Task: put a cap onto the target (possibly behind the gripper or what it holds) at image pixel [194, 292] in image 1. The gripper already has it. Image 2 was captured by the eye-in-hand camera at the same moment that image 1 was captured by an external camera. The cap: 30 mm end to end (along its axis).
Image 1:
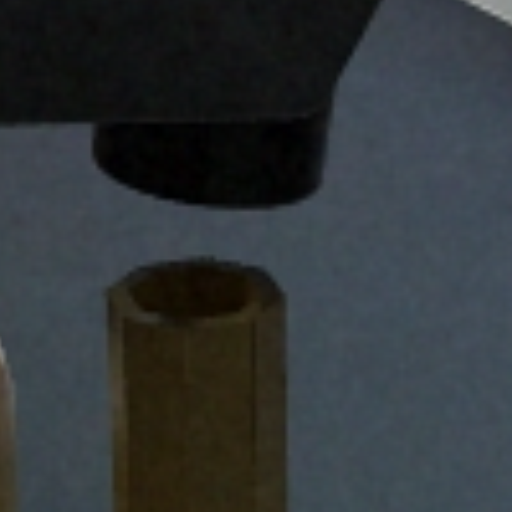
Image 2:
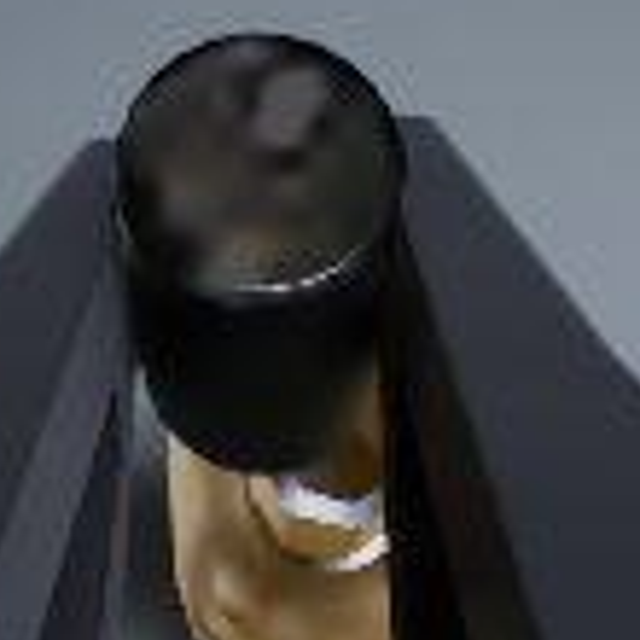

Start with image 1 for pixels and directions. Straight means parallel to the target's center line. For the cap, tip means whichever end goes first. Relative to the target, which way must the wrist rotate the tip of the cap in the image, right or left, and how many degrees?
Right, 8 degrees

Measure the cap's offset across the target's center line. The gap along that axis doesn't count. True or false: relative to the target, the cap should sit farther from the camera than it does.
False

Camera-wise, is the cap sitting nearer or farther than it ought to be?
farther

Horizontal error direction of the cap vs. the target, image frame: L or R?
R

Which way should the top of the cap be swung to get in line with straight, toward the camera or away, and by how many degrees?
Toward the camera, 5°
